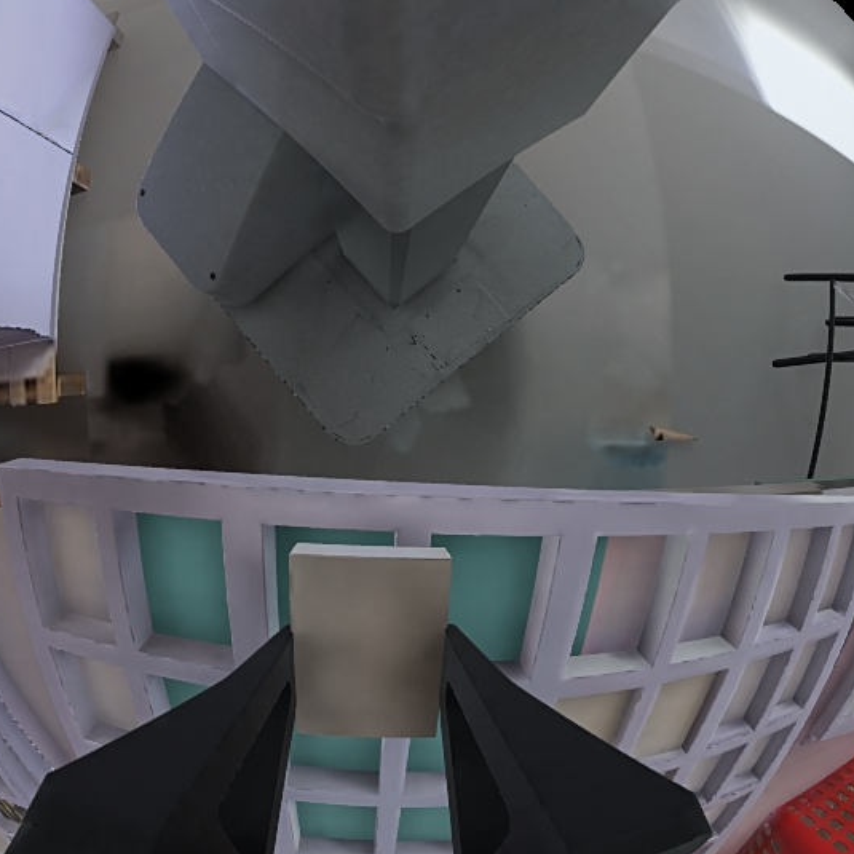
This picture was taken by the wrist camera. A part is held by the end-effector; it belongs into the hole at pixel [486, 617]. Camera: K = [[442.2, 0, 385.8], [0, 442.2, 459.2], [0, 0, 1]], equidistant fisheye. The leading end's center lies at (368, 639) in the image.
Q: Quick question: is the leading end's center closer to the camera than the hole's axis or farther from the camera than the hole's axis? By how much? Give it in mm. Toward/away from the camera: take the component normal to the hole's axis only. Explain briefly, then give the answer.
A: Leading end at (368, 639), hole at (486, 617)
Gap along the axis ≈ 21.9 mm
Pushed straight in, it lands at (371, 601)
Its miss has a component of 36.9 px closer to the camera
Scale that way ≈ 2.72 px/mm
Offset = 36.9 / 2.72 = 13.6 mm
Answer: Closer, 13.6 mm
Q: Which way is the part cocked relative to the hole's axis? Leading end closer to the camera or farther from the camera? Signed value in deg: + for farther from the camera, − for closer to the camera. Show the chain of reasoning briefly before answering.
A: Leading end at (368, 639)
10 mm back along its center line: (367, 658)
If it were straight, that would be at (367, 661)
The difference has a component of 3.3 px closer to the camera
At about 3.29 px/mm, that's 3.3 / 3.29 = 1.0 mm
Its back end leans asin(1.0 / 10) = 6° that way, so its leading end points farther from the camera
Answer: 6
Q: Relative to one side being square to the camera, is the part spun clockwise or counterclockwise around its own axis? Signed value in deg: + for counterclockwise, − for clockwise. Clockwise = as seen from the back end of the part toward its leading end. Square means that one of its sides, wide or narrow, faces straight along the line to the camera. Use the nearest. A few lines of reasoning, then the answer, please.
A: Across its leading end, its midline runs from (298, 635) to (439, 640)
Square to the camera, that would run from (298, 634) to (439, 641)
So it's rolled about 1° counterclockwise
Answer: 1
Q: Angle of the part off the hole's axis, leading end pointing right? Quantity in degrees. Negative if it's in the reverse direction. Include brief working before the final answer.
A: Leading end at (368, 639)
10 mm back along its center line: (367, 658)
If it were straight, that would be at (367, 661)
The difference has a component of 1.5 px right
At about 4.07 px/mm, that's 1.5 / 4.07 = 0.4 mm
Its back end leans asin(0.4 / 10) = 2° that way, so its leading end points left
Answer: -2
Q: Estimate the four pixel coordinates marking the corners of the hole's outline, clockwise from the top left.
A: (430, 532), (560, 535), (529, 682), (415, 685)
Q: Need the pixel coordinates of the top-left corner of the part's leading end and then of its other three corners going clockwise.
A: (296, 542), (446, 547), (432, 717), (302, 713)
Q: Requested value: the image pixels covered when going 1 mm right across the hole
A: 3.1
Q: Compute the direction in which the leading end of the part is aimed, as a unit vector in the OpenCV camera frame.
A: [-0.01, -0.07, 1.00]
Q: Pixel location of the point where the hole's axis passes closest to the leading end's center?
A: (501, 655)
